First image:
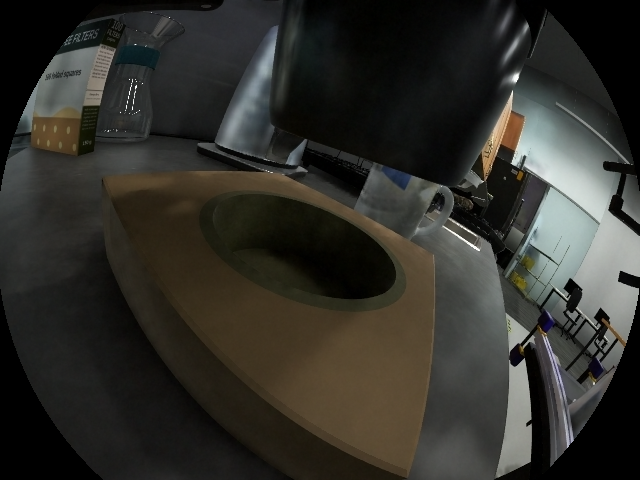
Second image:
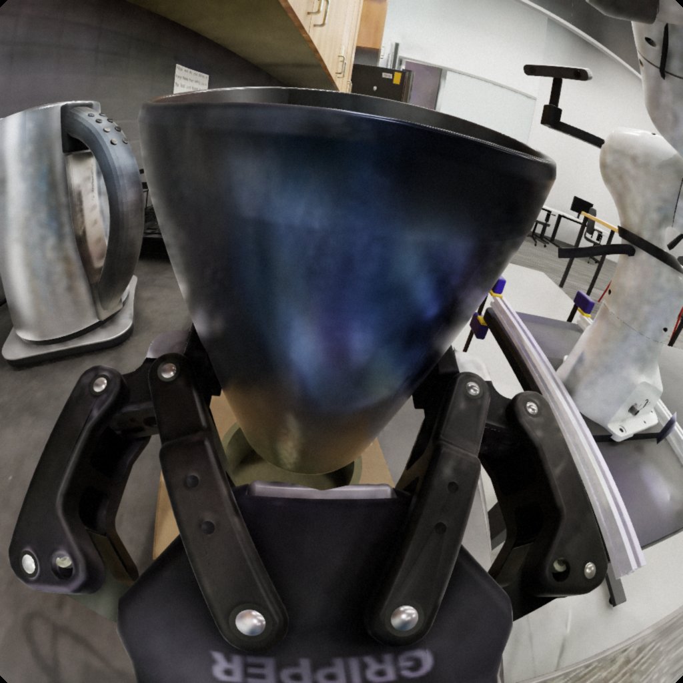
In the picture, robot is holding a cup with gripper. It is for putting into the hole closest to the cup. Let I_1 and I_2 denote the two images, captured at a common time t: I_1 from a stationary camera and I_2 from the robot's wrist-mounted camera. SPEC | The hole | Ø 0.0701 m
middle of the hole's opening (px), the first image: (310,231)
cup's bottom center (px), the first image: (366,145)
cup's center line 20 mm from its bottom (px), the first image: (385,86)
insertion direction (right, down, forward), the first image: [-0.35, 0.85, 0.39]
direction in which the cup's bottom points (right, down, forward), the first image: [-0.25, 0.81, 0.53]
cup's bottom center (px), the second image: (308,415)
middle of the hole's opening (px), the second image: (289,456)
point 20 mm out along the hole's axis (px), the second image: (290,434)
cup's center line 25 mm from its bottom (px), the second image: (311,383)
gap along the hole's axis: 35.5 mm
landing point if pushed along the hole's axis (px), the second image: (304,459)
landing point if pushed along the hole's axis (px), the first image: (324,243)
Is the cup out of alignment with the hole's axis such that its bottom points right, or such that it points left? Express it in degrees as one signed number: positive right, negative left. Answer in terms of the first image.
5
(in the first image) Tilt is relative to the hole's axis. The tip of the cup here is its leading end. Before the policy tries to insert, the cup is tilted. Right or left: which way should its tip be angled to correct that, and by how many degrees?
Left, 5 degrees
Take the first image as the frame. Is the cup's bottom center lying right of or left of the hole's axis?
right
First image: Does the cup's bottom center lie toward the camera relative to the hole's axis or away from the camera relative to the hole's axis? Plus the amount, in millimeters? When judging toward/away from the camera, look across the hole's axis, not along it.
4.9 mm toward
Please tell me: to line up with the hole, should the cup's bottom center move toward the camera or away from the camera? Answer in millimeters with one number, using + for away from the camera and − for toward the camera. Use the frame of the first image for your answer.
4.9
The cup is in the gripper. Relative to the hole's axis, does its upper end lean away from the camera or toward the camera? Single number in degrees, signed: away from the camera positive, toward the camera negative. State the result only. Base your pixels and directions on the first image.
-9
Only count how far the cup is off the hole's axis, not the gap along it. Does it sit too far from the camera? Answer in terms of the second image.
No.
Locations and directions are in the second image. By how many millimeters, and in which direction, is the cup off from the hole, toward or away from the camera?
0.9 mm toward the camera
